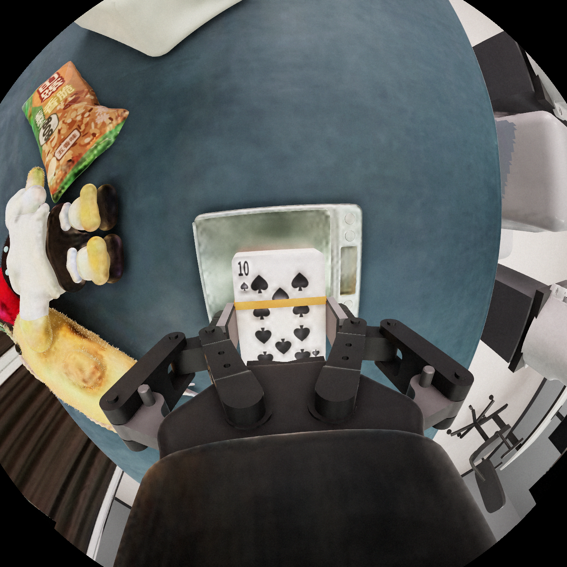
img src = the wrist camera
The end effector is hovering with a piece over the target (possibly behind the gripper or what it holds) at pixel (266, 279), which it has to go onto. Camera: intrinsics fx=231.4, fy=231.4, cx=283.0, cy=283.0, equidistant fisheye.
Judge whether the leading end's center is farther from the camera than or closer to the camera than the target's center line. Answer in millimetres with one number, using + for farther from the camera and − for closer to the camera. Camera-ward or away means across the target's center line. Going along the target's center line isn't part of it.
18
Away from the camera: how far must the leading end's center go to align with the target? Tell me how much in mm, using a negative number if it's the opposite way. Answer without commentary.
-18
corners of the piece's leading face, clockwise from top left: (232, 252), (318, 247), (320, 361), (244, 366)
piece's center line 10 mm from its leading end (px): (279, 315)
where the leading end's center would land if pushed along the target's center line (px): (278, 301)
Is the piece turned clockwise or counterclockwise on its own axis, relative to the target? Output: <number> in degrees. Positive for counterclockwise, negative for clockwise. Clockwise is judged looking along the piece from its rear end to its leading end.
-1
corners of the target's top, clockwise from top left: (192, 221), (330, 210), (329, 329), (213, 338)
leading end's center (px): (279, 311)
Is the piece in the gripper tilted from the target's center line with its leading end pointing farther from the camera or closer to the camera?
farther
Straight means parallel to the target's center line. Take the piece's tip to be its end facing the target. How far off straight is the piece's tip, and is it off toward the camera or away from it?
11°, away from the camera
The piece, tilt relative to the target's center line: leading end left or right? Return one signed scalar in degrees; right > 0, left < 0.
1
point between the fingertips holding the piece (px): (281, 314)
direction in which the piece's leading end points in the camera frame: [-0.04, -0.16, 0.99]
